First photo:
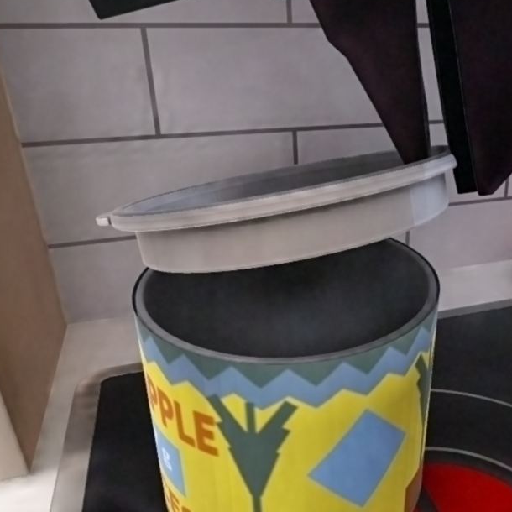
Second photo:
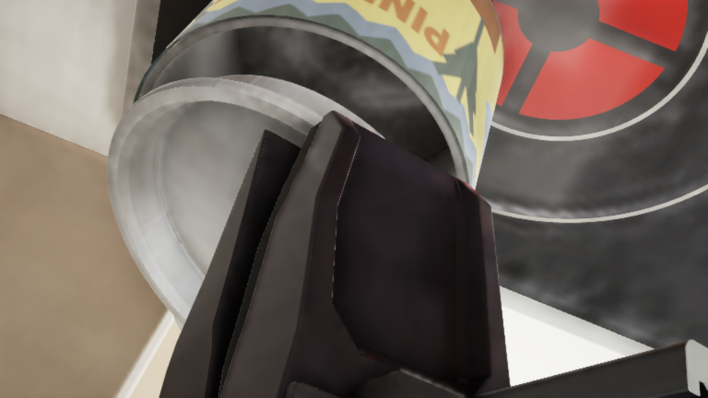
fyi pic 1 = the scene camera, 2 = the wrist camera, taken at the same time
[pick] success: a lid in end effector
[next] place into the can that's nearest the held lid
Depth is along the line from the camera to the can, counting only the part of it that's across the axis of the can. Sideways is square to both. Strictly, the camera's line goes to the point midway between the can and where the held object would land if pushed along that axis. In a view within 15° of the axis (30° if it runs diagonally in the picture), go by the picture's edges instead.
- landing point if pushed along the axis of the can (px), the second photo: (320, 187)
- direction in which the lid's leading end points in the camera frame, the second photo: [0.49, -0.55, 0.67]
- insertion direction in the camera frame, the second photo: [0.25, -0.58, 0.78]
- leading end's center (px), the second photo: (299, 231)
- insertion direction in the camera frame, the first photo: [0.00, 0.92, 0.39]
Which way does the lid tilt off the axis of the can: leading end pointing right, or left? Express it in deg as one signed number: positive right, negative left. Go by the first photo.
+9
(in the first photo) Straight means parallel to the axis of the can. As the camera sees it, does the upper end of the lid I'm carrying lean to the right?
No
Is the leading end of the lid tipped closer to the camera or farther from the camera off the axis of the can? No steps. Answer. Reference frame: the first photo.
closer
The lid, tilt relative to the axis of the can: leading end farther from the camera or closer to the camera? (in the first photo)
closer
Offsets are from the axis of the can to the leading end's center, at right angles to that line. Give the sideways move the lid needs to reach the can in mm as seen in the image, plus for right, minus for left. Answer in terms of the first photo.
-2 mm
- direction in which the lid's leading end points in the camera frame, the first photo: [0.18, 0.96, 0.21]
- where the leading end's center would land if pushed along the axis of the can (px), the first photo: (298, 284)
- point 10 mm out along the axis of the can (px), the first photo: (287, 231)
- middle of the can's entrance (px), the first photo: (288, 274)
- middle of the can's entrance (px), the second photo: (293, 180)
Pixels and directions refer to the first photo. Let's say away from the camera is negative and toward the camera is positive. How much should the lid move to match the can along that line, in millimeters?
-5 mm
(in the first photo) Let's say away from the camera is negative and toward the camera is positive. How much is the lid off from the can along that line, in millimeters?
+5 mm
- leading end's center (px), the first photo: (297, 226)
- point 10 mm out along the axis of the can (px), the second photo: (275, 213)
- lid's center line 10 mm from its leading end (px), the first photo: (287, 175)
